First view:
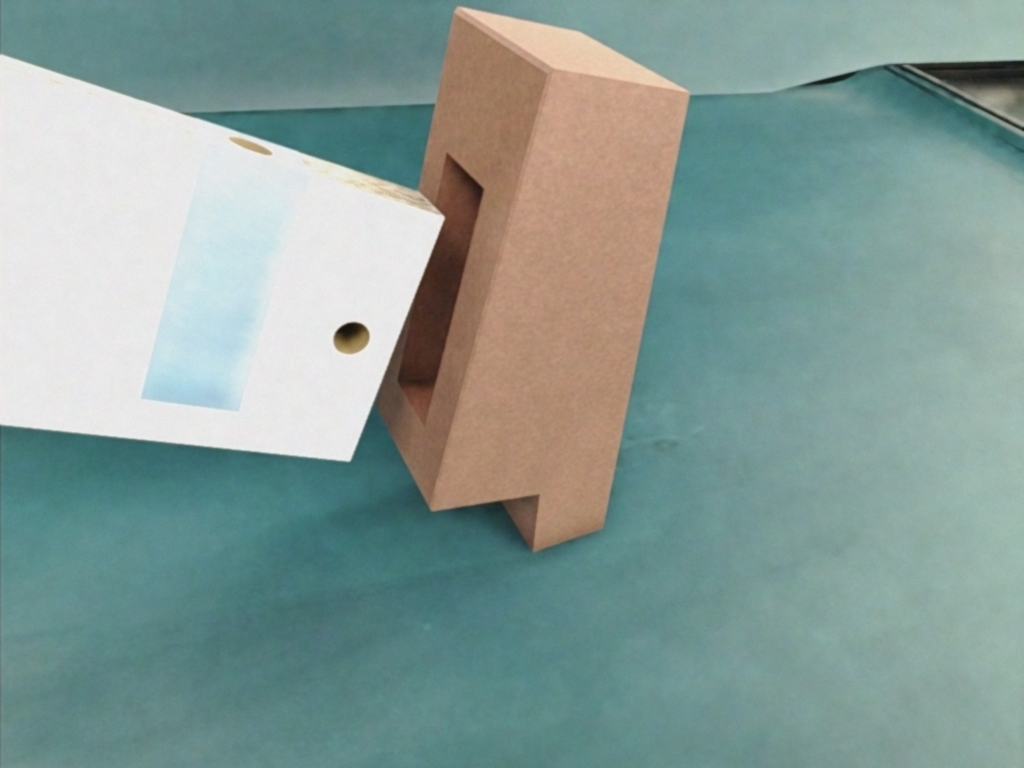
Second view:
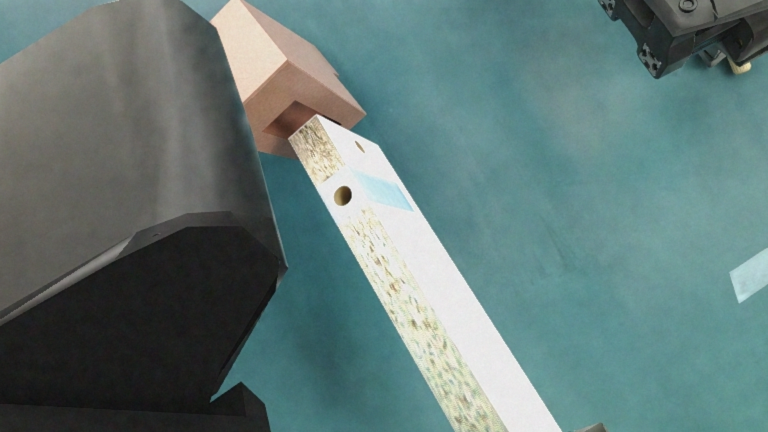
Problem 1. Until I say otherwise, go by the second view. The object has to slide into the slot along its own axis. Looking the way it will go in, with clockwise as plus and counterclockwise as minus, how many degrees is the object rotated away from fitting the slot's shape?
-6°
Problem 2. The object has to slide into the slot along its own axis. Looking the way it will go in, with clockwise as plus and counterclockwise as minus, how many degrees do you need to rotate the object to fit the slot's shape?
+6°
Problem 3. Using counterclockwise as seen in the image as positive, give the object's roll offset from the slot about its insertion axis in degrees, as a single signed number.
6
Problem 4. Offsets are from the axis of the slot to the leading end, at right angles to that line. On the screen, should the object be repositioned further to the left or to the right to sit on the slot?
It should be repositioned further to the left.
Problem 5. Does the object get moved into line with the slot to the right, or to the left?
left
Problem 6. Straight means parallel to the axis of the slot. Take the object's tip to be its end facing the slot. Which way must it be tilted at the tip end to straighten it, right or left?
left
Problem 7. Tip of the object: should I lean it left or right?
Left.
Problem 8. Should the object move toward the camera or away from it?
toward
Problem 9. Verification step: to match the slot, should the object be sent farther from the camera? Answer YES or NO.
NO
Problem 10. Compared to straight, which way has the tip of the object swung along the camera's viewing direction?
Away from the camera
